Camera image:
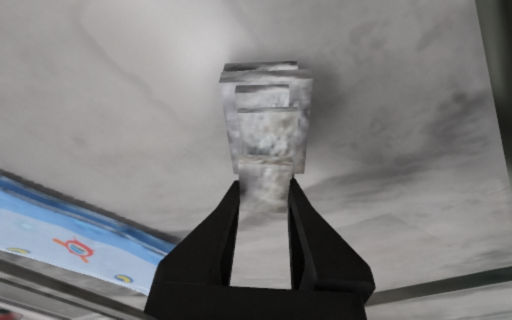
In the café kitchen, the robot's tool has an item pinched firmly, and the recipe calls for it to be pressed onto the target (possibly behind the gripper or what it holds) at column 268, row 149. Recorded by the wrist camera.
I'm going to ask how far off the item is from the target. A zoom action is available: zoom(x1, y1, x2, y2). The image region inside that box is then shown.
zoom(170, 70, 360, 260)
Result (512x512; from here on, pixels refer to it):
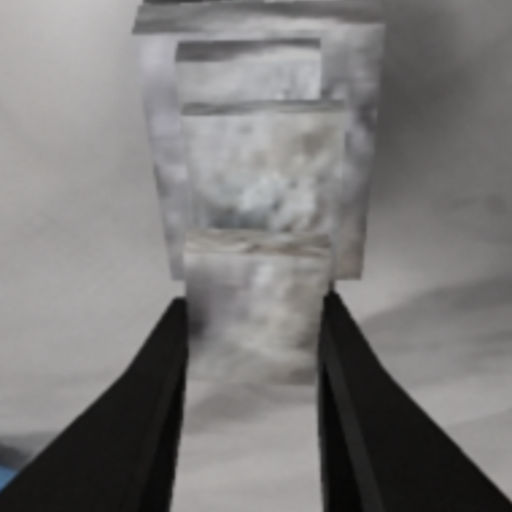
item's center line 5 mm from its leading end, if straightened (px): (254, 315)

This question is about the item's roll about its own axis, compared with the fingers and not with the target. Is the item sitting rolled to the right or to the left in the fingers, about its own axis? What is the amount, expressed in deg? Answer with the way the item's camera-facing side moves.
0 degrees
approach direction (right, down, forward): [0.04, -0.70, 0.71]
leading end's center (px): (254, 298)

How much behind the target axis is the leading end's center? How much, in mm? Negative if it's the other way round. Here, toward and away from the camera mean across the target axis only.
17.5

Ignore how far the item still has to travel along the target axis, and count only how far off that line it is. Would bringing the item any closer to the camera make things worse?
No
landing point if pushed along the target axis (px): (255, 267)
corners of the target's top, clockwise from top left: (180, 115), (347, 111), (335, 292), (202, 292)

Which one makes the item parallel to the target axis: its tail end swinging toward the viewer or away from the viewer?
away

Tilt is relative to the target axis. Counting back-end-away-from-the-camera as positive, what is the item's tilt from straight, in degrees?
-7 degrees
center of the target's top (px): (266, 212)

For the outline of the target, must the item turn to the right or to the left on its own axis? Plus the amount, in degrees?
4 degrees left

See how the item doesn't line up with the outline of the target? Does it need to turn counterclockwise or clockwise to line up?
counterclockwise
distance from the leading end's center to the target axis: 17.7 mm
